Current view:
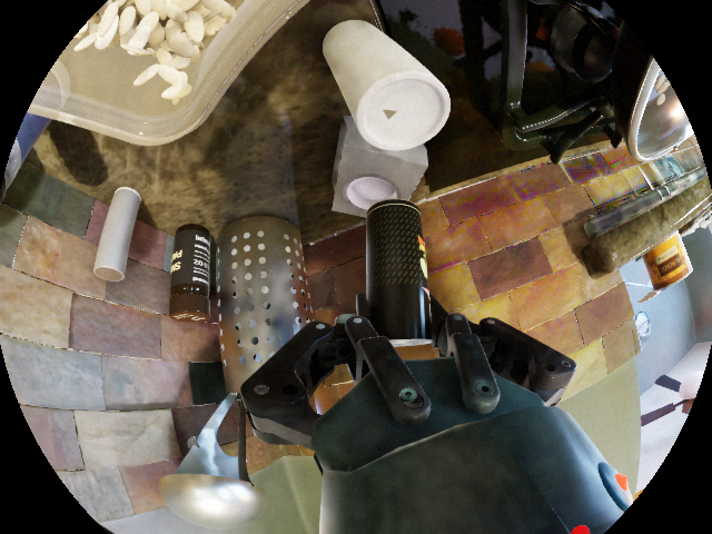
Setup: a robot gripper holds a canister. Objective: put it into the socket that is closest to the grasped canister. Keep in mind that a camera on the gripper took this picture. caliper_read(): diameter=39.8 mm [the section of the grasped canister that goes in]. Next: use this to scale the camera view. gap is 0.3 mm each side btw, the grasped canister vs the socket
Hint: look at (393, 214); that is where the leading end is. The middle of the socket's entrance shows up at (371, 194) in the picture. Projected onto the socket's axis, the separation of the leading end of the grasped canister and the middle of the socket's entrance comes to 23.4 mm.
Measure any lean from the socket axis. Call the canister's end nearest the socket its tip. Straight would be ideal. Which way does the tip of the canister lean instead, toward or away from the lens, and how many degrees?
Toward the lens, 4°

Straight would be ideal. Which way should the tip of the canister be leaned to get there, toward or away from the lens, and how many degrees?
Away from the lens, 4°

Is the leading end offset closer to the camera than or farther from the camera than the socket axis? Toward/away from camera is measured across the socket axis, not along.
closer

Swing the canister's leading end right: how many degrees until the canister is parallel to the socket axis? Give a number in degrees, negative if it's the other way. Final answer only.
7

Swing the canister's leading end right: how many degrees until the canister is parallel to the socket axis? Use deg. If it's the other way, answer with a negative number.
7

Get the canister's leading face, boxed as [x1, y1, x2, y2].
[366, 197, 420, 228]

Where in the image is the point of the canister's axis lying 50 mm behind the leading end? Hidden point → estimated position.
(398, 279)

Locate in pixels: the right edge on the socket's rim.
(396, 197)

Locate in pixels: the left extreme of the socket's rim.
(346, 193)

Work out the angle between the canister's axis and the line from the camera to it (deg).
56°

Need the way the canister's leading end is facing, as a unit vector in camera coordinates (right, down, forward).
[0.00, -0.93, 0.37]

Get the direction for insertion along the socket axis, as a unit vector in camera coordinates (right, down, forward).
[0.13, -0.89, 0.43]

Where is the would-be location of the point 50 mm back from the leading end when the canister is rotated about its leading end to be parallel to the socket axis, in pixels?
(389, 277)

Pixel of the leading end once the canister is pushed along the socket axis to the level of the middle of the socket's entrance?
(394, 191)

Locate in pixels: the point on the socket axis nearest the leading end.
(368, 217)
